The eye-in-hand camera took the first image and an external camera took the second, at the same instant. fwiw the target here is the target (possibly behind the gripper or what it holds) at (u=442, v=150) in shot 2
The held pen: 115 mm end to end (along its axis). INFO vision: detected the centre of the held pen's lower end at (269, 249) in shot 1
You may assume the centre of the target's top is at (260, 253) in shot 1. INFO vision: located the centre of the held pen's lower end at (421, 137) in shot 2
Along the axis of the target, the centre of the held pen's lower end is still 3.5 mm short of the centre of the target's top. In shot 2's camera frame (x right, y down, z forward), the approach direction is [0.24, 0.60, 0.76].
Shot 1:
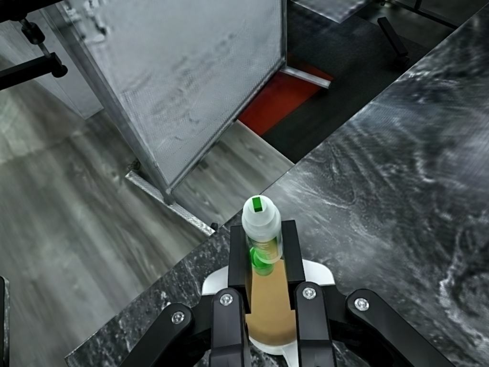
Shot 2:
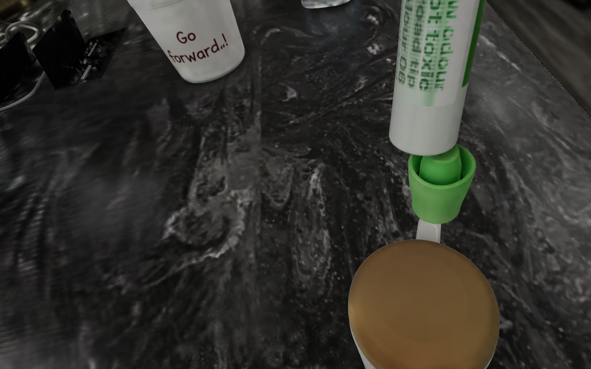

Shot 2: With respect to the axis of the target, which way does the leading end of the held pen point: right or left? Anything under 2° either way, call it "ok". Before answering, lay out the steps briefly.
Leading end at (421, 137)
30 mm back along its center line: (438, 28)
If it were straight, that would be at (426, 41)
The difference has a component of 10.0 px right
At about 4.81 px/mm, that's 10.0 / 4.81 = 2.1 mm
Its top leans asin(2.1 / 30) = 4° that way, so its leading end points left
Final answer: Left
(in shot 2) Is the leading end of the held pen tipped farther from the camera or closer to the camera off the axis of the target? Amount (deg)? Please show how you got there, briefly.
Leading end at (421, 137)
30 mm back along its center line: (438, 28)
If it were straight, that would be at (426, 41)
The difference has a component of 15.1 px farther from the camera
At about 2.53 px/mm, that's 15.1 / 2.53 = 6.0 mm
Its top leans asin(6.0 / 30) = 12° that way, so its leading end points closer to the camera
Final answer: Closer, 12°
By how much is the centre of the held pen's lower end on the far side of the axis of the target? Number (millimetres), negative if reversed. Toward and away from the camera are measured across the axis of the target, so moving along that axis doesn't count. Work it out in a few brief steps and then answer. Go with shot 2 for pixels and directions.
Shot 2: leading end at (421, 137), target at (442, 150)
Shot 1: leading end at (269, 249), target at (260, 253)
Let g be the gap along the axis, d the offset away from shot 2's camera, and s the offset to the right in shot 2
s ≈ -5.7 mm
In shot 2 it looks 3.2 mm out along the axis: 0.67 g + 0.74 d + 0.03 s = 3.2
In shot 1 it looks 0.9 mm out along the axis: 0.34 g - 0.92 d - 0.18 s = 0.9
Solving: g = 3.5 mm, d = 1.4 mm
Final answer: 1.4
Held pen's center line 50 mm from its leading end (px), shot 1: (265, 236)
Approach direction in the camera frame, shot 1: [0.12, 0.52, 0.84]
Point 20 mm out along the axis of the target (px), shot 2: (449, 94)
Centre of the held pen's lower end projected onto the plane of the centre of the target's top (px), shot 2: (421, 145)
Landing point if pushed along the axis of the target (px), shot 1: (269, 251)
